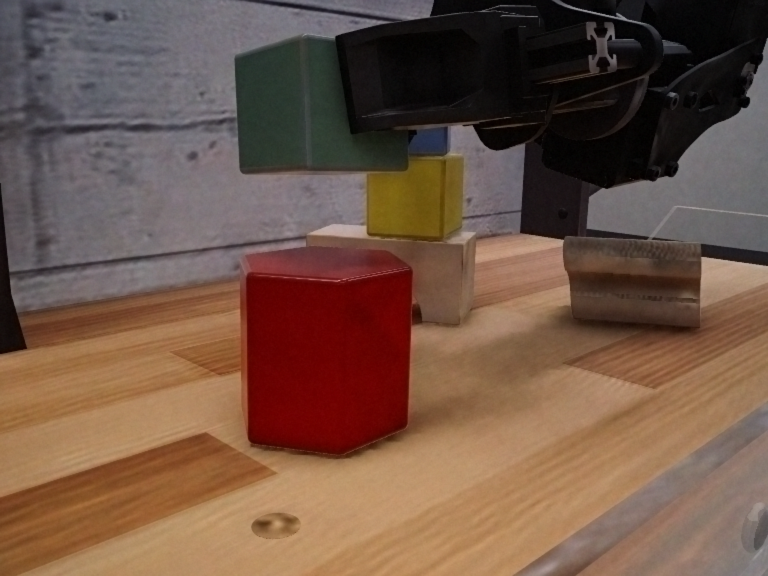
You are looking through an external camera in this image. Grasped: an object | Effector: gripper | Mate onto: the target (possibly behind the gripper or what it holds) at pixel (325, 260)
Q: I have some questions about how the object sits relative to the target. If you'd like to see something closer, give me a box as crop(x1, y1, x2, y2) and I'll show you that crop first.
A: crop(140, 0, 490, 350)
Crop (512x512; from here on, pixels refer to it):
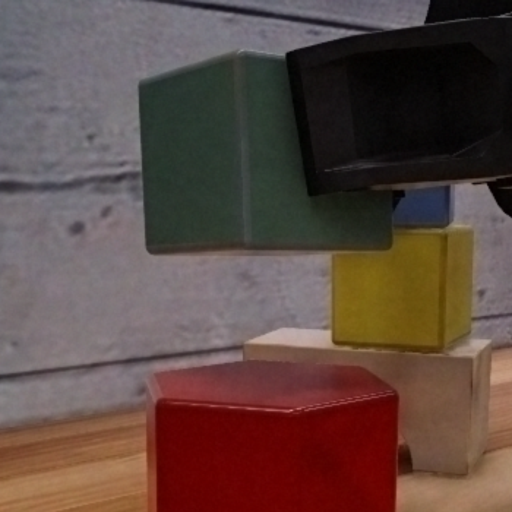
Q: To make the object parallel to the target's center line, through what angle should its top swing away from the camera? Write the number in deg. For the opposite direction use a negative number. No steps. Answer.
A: -6
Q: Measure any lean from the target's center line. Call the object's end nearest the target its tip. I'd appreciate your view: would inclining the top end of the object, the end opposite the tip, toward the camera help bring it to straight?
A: Yes
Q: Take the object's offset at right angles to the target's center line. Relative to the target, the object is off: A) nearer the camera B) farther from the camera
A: B
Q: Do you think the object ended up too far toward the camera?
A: No
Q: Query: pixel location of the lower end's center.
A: (268, 253)
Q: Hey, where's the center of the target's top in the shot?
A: (270, 380)
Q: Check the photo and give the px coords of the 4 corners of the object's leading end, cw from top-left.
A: (142, 255), (244, 250), (396, 251), (286, 256)
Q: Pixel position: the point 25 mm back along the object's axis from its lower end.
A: (264, 93)
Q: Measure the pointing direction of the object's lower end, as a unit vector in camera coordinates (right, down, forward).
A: [0.01, 0.99, 0.13]
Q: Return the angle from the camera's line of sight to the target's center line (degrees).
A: 79°
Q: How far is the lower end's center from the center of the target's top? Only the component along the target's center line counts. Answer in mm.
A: 19.8 mm
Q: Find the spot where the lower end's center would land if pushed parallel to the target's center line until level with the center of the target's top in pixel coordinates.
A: (268, 374)
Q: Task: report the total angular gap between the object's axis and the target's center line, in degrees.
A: 6°
